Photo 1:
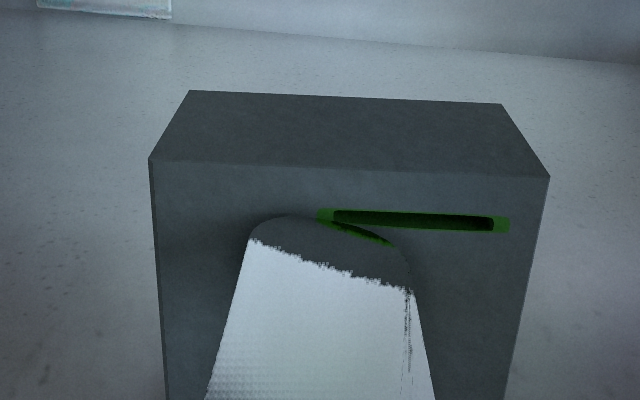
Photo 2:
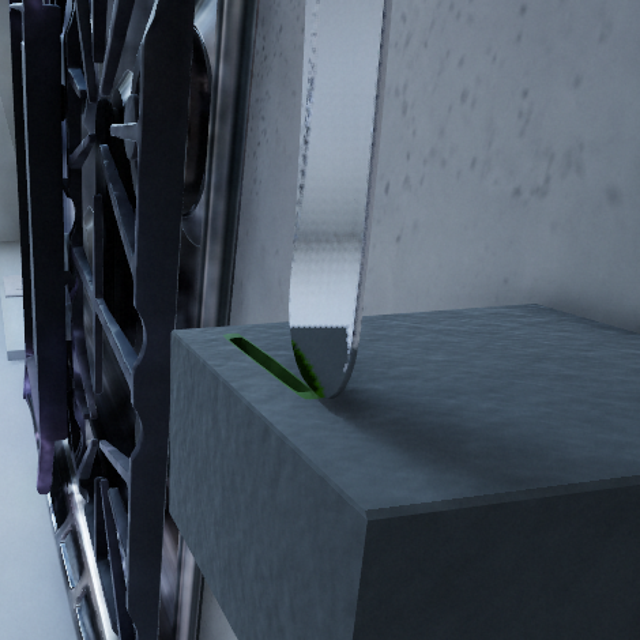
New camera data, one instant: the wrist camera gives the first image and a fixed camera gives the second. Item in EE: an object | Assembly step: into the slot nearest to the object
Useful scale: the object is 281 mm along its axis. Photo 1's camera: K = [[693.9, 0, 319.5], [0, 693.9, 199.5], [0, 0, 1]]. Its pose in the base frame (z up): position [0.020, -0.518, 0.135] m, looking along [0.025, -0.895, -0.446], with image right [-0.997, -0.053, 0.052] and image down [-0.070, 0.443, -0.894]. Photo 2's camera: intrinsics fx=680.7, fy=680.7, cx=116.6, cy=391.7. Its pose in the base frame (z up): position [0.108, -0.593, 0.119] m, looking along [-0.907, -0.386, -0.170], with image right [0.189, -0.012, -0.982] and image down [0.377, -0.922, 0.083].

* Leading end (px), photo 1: [330, 222]
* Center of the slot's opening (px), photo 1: [413, 220]
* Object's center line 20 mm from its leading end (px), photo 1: [329, 279]
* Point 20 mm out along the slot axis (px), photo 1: [426, 279]
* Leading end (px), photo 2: [313, 388]
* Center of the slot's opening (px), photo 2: [266, 361]
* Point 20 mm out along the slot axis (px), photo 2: [273, 242]
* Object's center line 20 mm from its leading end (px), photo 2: [322, 253]
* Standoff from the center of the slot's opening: 0.6 mm
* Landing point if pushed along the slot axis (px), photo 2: [313, 392]
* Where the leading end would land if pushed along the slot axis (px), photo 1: [330, 221]
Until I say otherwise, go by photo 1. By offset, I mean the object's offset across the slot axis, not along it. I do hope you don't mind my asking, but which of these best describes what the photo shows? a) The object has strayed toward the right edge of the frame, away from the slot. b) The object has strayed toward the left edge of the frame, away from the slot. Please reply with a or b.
b
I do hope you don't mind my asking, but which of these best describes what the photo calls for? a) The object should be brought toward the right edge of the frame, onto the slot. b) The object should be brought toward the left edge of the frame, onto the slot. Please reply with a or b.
a
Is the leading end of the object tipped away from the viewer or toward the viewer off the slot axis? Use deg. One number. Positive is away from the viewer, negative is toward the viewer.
1
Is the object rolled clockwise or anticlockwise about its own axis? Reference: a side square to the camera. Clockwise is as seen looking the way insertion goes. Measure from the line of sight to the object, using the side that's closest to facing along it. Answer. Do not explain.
Clockwise
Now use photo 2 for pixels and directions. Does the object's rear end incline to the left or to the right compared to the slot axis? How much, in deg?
1° left
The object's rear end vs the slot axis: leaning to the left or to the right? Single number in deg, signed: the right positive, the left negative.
-1
